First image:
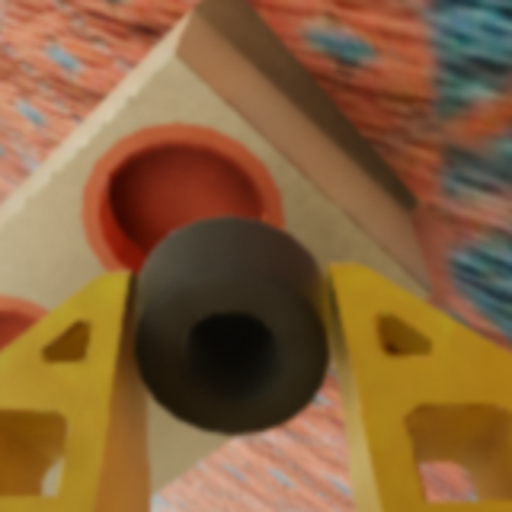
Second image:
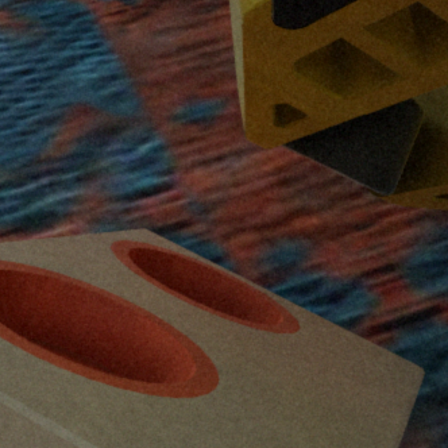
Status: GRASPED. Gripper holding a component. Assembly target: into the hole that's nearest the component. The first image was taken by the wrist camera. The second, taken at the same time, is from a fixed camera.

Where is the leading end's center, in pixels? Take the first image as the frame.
(230, 299)
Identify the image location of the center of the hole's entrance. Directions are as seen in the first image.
(180, 218)
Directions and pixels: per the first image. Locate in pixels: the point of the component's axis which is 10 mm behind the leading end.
(230, 341)
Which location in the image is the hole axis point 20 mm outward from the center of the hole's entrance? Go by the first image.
(165, 282)
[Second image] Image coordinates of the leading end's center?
(316, 162)
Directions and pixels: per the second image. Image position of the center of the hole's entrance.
(206, 284)
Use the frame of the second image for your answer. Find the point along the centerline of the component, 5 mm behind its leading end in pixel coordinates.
(331, 132)
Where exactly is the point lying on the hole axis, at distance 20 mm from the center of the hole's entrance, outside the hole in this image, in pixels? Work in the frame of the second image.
(259, 167)
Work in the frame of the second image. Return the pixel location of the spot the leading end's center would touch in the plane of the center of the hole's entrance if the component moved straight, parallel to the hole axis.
(252, 298)
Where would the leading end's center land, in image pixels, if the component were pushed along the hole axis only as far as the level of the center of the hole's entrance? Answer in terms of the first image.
(238, 219)
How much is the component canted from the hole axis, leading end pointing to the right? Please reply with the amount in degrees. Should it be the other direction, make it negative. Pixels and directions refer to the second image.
-2
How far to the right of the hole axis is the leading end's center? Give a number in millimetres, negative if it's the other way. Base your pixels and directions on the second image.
7.7
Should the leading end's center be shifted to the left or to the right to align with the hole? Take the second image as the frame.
Left
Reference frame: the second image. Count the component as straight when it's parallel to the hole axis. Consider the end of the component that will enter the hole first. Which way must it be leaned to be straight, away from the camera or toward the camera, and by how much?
Away from the camera, 3°
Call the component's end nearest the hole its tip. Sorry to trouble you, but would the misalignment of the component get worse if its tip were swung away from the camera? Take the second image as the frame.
No
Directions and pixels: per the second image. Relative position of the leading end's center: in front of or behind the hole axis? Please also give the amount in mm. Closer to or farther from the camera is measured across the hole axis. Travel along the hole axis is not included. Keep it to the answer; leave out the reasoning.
5.2 mm behind
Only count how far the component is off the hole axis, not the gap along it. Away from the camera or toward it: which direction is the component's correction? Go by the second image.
Toward the camera.
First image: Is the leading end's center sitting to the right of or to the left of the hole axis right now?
Right
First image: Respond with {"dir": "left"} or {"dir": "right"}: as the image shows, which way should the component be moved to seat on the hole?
{"dir": "left"}
